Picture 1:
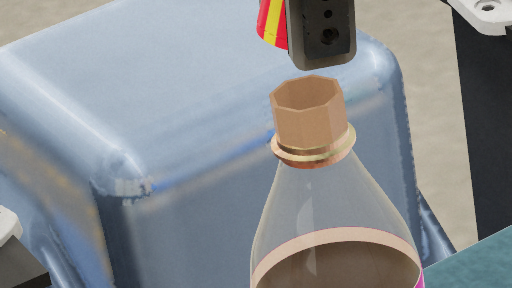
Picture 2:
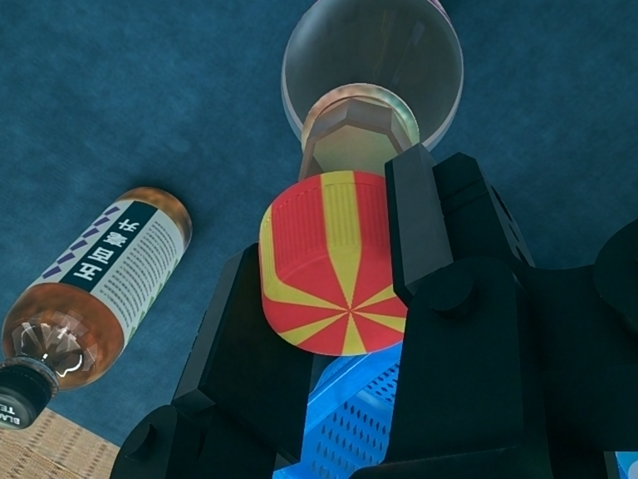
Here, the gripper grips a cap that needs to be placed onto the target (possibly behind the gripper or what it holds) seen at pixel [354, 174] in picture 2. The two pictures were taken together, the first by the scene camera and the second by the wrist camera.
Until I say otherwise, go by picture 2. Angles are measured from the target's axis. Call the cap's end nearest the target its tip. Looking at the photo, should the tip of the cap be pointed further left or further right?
It should be pointed further right.

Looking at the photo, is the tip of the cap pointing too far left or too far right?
It's pointing too far left.

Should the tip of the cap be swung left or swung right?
It should be swung right.

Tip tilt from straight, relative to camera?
11° toward the camera.

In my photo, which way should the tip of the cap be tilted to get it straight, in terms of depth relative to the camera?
Away from the camera

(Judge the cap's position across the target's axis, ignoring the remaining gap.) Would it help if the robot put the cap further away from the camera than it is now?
No
